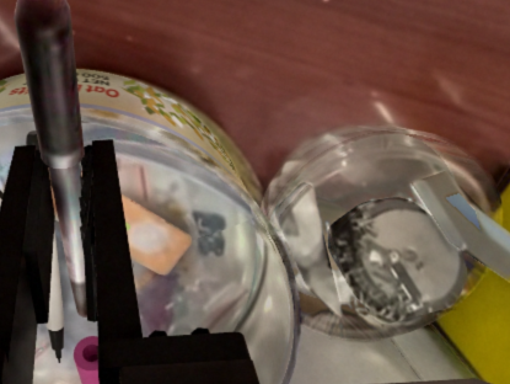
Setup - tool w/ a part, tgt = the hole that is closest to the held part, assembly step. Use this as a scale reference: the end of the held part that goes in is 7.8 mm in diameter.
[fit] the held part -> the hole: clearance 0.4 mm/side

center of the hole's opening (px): [91, 353]
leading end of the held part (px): [85, 310]
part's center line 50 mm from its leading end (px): [74, 234]
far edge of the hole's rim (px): [89, 344]
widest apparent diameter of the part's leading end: 18 px
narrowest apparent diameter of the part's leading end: 16 px
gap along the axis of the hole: 40.8 mm
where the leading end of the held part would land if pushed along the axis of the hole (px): [97, 355]
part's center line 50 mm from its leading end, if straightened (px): [67, 237]
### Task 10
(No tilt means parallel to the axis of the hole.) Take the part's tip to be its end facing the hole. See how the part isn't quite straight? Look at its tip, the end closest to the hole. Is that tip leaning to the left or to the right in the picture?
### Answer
Left
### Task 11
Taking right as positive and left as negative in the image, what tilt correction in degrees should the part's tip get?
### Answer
3.1°
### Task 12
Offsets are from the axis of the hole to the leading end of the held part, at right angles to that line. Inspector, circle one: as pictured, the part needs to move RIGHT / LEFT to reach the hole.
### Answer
Left
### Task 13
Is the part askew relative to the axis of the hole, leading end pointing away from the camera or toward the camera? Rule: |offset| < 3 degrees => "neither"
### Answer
neither
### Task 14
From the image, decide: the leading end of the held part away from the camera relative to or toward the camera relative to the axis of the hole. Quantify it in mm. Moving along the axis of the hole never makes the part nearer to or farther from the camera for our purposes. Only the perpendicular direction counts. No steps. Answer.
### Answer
toward, 1.8 mm
